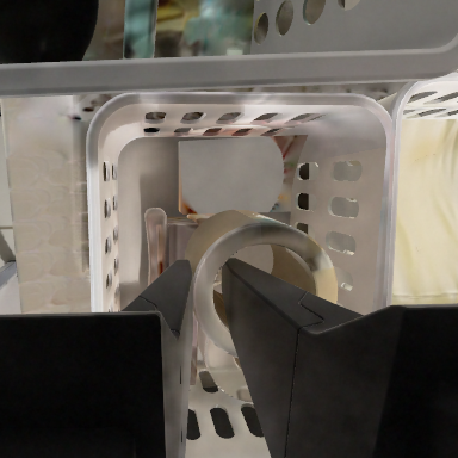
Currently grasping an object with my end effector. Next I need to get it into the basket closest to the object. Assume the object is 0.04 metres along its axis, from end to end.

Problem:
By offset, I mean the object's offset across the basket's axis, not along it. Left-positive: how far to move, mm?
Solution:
-4.9 mm

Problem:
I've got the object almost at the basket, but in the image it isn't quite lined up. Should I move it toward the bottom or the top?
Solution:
bottom

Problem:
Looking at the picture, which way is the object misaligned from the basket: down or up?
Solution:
Up

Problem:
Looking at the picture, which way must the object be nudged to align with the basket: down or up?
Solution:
Down

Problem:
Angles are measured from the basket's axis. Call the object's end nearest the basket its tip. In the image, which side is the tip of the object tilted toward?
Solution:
Right

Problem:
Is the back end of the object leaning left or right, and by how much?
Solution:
Left, 5.2°
